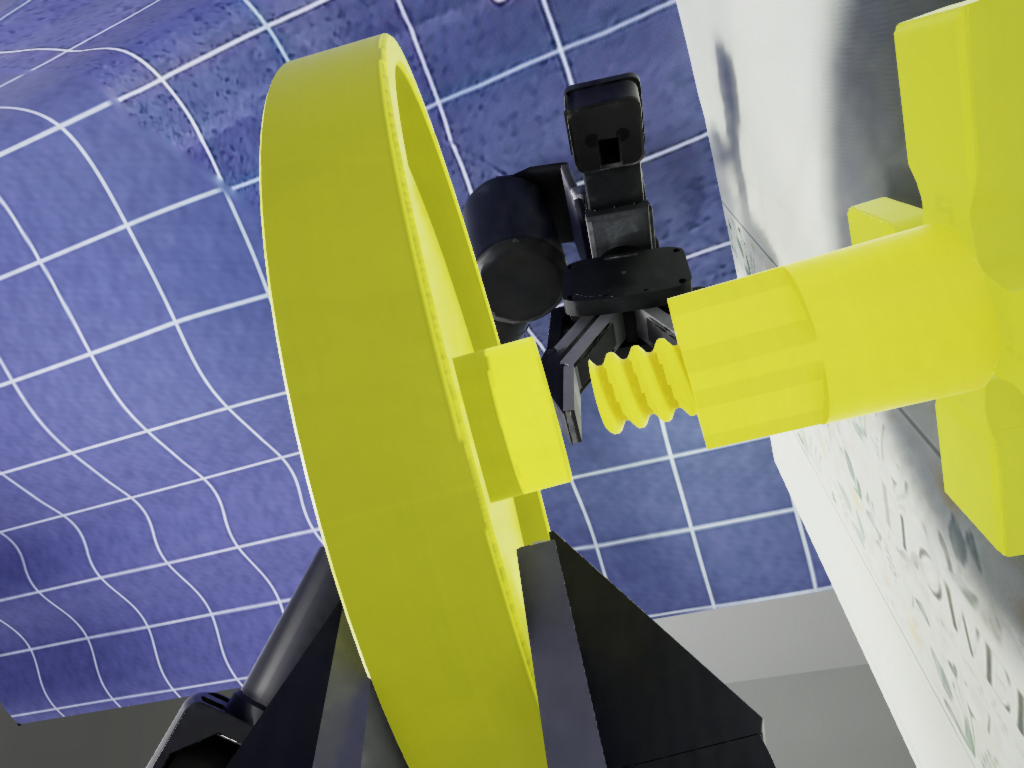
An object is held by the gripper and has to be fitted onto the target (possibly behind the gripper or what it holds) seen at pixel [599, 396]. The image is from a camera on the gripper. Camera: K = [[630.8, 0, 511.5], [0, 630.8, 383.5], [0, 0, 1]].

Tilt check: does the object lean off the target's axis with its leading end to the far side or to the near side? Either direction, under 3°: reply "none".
Far side
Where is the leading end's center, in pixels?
(553, 408)
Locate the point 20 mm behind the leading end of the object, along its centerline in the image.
(483, 426)
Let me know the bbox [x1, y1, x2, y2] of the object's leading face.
[533, 336, 573, 480]
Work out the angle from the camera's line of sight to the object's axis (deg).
89
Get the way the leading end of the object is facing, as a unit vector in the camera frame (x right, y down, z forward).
[0.96, -0.26, -0.04]
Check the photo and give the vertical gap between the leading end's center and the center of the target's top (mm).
13.1
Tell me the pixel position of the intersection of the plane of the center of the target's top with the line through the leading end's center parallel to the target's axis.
(599, 396)
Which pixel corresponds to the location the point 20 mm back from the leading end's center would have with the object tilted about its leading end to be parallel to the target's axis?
(485, 425)
